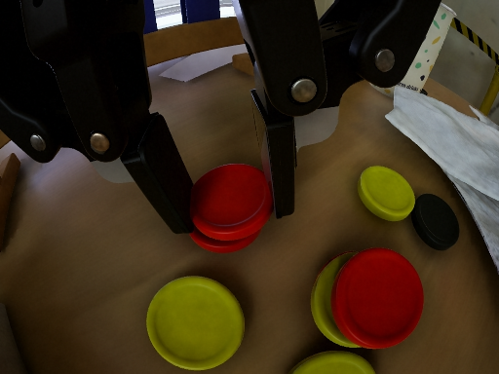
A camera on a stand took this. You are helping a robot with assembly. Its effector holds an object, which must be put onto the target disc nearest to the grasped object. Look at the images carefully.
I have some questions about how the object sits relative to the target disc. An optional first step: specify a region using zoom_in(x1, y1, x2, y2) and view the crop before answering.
zoom_in(160, 130, 320, 290)
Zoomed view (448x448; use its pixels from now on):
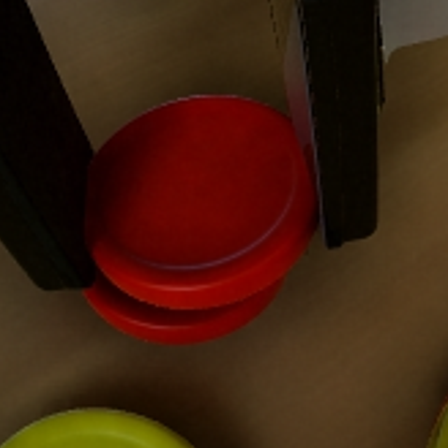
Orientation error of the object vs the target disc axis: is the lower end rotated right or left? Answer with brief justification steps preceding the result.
Lower end at (202, 205)
10 mm back along its center line: (185, 156)
If it were straight, that would be at (195, 155)
The difference has a component of 9.9 px left
At about 8.33 px/mm, that's 9.9 / 8.33 = 1.2 mm
Its top leans asin(1.2 / 10) = 7° that way, so its lower end points right
Final answer: Right
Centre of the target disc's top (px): (178, 225)
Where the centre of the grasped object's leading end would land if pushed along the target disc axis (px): (204, 223)
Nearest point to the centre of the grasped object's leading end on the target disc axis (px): (174, 207)
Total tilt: 7°
